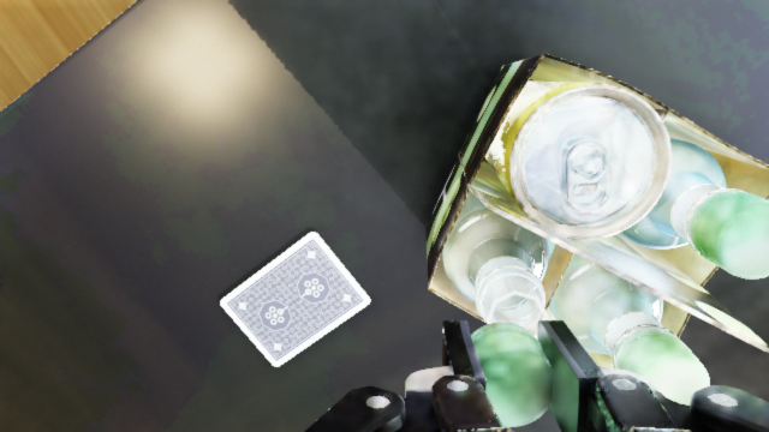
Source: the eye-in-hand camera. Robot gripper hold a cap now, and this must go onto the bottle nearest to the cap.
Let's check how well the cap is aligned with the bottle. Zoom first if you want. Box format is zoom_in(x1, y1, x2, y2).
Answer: zoom_in(410, 232, 610, 432)
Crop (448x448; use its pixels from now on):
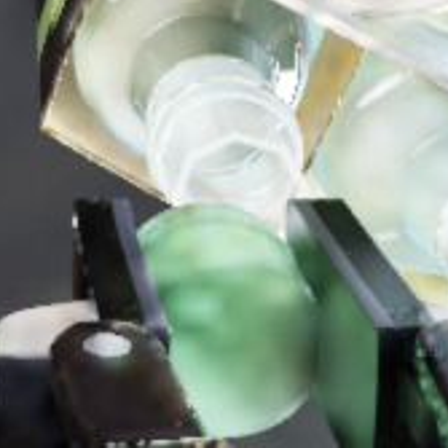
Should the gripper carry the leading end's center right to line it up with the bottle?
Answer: yes
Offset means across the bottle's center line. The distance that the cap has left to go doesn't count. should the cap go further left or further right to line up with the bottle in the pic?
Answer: further right
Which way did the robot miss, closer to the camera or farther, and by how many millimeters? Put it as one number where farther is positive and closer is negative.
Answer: +4.0 mm
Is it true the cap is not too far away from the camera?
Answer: No
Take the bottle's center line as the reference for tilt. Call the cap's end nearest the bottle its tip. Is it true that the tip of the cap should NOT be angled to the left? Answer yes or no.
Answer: yes
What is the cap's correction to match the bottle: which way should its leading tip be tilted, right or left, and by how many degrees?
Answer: Right, 4 degrees
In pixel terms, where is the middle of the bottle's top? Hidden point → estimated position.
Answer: [239, 195]
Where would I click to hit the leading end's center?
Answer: [202, 282]
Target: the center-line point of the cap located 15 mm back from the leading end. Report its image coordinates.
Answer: [224, 339]
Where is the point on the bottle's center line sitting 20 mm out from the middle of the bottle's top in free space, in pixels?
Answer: [261, 258]
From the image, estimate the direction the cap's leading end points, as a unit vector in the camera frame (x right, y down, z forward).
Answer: [0.03, -0.23, 0.97]
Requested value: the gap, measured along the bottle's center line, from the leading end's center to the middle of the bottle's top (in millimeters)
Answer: 15.6 mm
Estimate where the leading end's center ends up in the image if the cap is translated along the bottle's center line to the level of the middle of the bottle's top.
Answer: [190, 232]
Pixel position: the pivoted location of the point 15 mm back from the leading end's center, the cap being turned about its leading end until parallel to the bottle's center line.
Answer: [216, 340]
